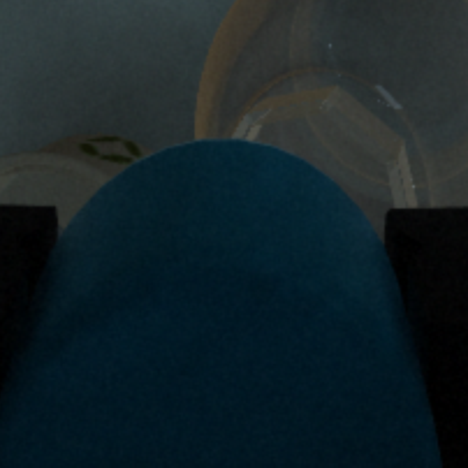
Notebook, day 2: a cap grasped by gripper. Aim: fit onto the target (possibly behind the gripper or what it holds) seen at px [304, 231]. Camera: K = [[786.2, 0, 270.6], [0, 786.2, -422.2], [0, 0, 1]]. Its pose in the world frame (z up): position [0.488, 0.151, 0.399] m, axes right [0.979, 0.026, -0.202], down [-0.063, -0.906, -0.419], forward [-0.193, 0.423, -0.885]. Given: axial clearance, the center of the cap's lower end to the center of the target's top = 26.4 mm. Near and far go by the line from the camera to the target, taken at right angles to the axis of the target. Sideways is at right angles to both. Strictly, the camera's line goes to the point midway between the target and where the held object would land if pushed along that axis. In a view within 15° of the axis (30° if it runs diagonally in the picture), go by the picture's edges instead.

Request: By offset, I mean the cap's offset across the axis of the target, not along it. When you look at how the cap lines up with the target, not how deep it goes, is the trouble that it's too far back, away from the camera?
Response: Yes
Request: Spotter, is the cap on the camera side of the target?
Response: No
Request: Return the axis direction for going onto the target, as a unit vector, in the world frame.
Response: [0.00, 0.00, -1.00]
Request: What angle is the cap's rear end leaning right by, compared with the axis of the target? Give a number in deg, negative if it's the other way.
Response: 22
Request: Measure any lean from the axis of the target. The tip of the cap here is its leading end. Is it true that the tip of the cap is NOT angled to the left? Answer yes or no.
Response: no
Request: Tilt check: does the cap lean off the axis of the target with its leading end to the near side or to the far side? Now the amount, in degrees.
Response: 8 deg to the near side
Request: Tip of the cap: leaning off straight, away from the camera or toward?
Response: Toward
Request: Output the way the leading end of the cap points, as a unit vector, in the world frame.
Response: [-0.24, 0.31, -0.92]
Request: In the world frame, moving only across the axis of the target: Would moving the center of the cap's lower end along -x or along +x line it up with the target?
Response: +x
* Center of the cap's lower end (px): (217, 330)
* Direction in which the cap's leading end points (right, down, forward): [-0.04, 0.12, 0.99]
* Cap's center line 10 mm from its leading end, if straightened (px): (181, 390)
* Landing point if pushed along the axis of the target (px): (278, 230)
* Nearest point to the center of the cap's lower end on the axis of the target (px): (251, 331)
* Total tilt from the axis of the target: 23 deg
